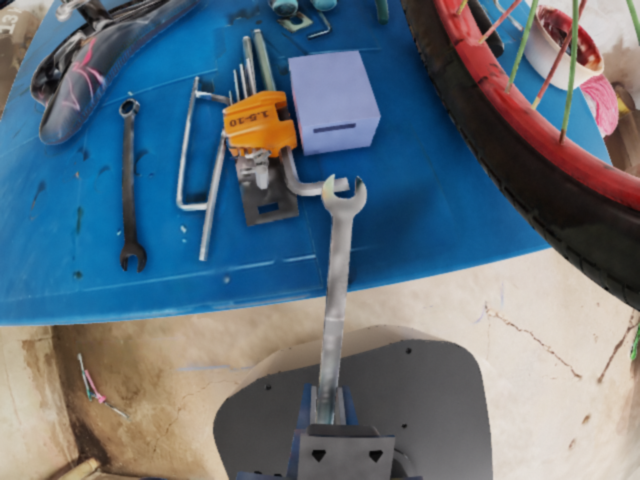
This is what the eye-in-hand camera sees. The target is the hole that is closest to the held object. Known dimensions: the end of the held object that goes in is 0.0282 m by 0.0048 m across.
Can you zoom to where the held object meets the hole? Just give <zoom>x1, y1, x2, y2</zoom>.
<zoom>180, 50, 480, 350</zoom>
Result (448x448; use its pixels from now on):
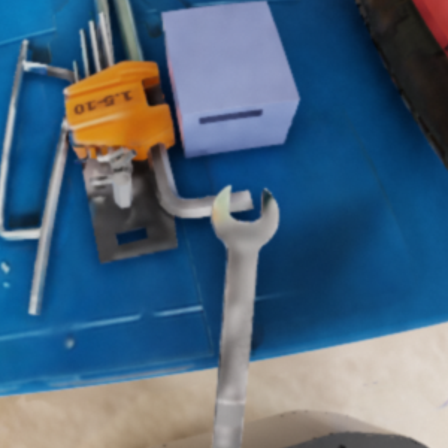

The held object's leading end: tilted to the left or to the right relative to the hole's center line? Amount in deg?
16° right

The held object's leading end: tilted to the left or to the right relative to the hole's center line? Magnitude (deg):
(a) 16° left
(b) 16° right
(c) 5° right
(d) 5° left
b

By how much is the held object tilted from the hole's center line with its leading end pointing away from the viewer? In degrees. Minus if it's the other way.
-3

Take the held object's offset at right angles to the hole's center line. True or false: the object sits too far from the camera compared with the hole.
False
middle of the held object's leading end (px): (246, 187)
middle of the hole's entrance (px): (230, 116)
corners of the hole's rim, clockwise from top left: (198, 118), (263, 109), (261, 115), (198, 124)
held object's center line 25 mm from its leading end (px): (242, 246)
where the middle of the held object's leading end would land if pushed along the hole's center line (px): (229, 114)
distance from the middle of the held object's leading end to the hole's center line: 2 mm
